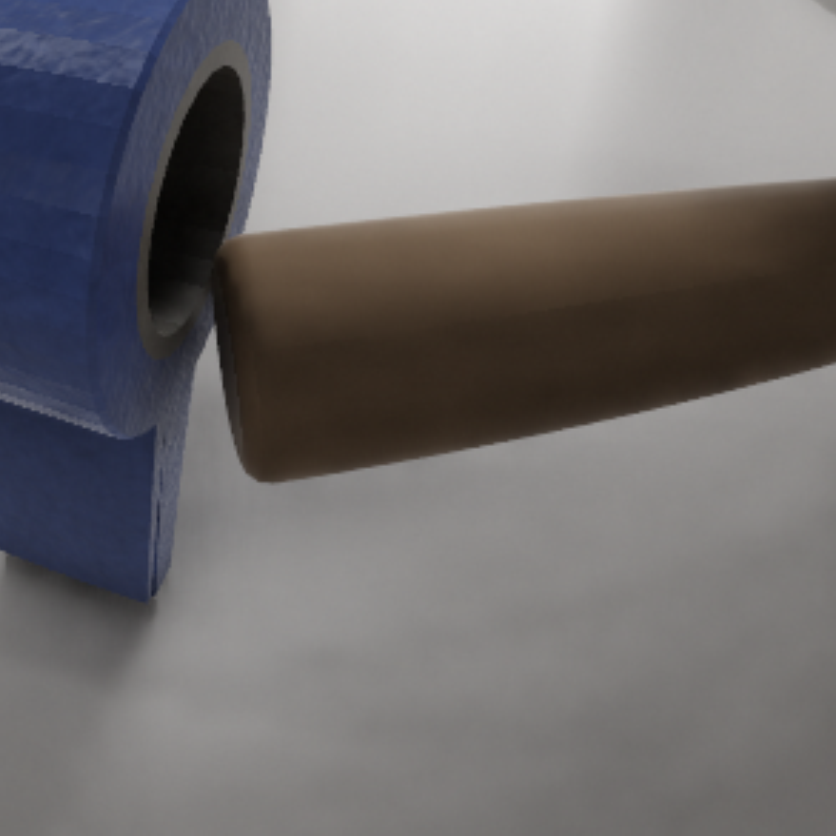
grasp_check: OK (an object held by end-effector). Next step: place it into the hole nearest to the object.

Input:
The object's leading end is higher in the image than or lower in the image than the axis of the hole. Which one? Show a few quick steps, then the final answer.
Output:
Leading end at [225, 363], hole at [201, 201]
Gap along the axis ≈ 5.3 mm
Pushed straight in, it lands at [177, 349]
Its miss has a component of 149.6 px toward the bottom of the picture
Scale that way ≈ 9.97 px/mm
Offset = 149.6 / 9.97 = 15.0 mm
Answer: lower
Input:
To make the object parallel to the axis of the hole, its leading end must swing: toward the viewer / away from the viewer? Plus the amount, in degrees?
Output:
away, 17°
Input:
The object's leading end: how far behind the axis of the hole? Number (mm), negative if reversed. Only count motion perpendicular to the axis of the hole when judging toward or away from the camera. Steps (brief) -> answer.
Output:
Leading end at [225, 363], hole at [201, 201]
Gap along the axis ≈ 5.3 mm
Pushed straight in, it lands at [177, 349]
Its miss has a component of 14.4 px away from the viewer
Scale that way ≈ 2.5 px/mm
Offset = 14.4 / 2.5 = 5.8 mm
Answer: 5.8
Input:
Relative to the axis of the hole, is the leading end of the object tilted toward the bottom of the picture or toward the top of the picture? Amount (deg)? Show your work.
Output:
Leading end at [225, 363]
50 mm back along its center line: [642, 301]
If it were straight, that would be at [684, 482]
The difference has a component of 166.1 px toward the top of the picture
At about 8.94 px/mm, that's 166.1 / 8.94 = 18.6 mm
Its back end leans asin(18.6 / 50) = 22° that way, so its leading end points toward the bottom of the picture
Answer: down, 22°
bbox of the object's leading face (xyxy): [208, 241, 246, 484]
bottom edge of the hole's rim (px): [166, 336]
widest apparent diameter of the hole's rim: 278 px
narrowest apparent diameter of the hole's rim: 74 px
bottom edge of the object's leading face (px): [241, 480]
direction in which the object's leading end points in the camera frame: [-0.98, 0.13, -0.15]
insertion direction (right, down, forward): [-0.96, -0.25, 0.14]
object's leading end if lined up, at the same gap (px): [253, 214]
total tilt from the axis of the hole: 28°
